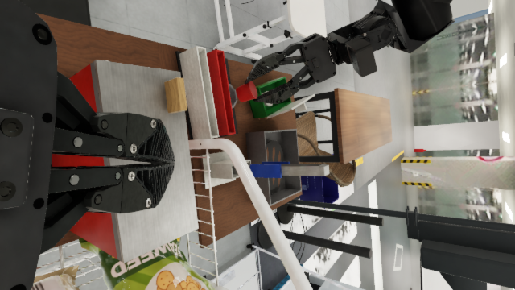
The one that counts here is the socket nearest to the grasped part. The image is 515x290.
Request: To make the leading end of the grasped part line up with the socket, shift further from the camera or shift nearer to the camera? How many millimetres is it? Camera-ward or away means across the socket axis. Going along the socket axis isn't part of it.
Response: Unclear from this view: probably between 8.0 mm nearer and 6.0 mm further. A closer look or another angle would help.
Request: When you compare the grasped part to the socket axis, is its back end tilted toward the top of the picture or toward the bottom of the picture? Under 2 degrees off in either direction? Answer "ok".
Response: Up
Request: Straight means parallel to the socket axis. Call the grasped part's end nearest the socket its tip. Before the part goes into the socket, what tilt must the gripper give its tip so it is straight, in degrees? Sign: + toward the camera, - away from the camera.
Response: -19°
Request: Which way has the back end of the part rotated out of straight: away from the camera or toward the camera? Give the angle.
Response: Away from the camera, 19°
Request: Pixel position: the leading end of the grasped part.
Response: [239, 95]
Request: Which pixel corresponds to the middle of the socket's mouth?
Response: [228, 95]
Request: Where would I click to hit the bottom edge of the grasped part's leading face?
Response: [242, 102]
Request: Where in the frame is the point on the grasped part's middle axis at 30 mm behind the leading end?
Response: [251, 90]
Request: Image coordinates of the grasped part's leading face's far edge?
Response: [242, 94]
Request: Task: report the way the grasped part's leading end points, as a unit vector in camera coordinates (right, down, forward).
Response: [-0.89, 0.27, 0.37]
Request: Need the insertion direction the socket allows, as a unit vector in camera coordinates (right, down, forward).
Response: [-0.78, 0.04, 0.62]
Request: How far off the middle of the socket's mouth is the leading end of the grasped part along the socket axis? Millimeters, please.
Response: Can't tell exactly from this far: about 0 to 48 mm. A closer look would settle it.
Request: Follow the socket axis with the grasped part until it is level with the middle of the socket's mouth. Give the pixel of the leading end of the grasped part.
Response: [229, 97]
